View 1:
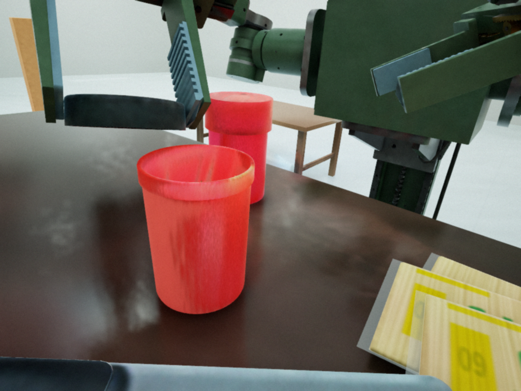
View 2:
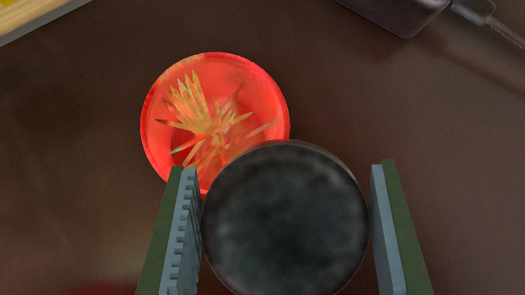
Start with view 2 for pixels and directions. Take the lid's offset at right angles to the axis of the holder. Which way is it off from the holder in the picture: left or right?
Right
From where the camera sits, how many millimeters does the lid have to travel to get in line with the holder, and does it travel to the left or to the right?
22.6 mm, to the left
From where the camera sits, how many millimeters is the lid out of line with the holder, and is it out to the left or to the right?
22.6 mm, to the right
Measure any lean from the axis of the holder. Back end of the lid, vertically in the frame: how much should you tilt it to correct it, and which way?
13.7°, up
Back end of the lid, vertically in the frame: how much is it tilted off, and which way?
13.7°, down
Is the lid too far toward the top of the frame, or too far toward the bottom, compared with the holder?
Too far toward the bottom
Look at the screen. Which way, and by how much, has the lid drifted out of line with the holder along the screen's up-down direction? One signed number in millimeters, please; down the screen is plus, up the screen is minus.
+31.6 mm
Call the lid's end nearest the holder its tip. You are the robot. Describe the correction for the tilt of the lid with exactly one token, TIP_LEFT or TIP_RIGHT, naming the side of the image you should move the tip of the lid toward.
TIP_LEFT
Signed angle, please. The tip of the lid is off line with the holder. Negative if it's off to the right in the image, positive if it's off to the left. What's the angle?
-6.2°
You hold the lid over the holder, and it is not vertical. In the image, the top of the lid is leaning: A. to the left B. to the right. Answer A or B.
A
